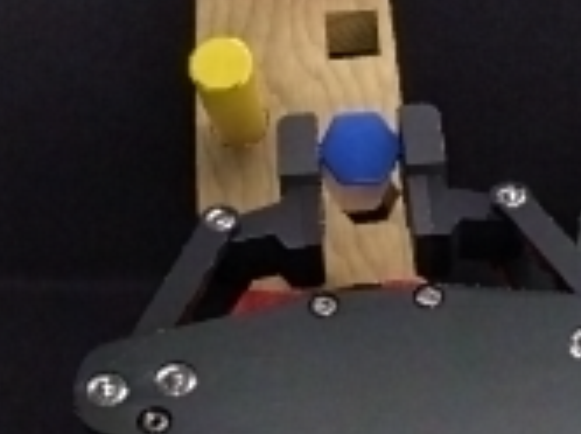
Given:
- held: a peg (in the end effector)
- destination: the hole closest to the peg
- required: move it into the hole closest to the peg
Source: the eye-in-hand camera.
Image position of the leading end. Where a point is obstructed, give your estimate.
(357, 182)

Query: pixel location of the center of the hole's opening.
(367, 196)

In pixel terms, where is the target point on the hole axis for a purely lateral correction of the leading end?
(369, 175)

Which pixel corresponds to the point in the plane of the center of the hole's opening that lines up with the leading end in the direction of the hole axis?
(356, 202)

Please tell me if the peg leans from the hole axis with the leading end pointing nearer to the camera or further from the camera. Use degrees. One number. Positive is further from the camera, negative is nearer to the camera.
8.8

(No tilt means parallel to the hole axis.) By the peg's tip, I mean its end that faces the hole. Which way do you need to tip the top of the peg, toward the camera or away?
away

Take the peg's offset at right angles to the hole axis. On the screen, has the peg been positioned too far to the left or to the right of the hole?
It has been positioned too far to the left.

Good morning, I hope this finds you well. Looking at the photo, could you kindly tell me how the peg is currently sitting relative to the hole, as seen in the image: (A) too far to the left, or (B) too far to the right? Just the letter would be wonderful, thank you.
A
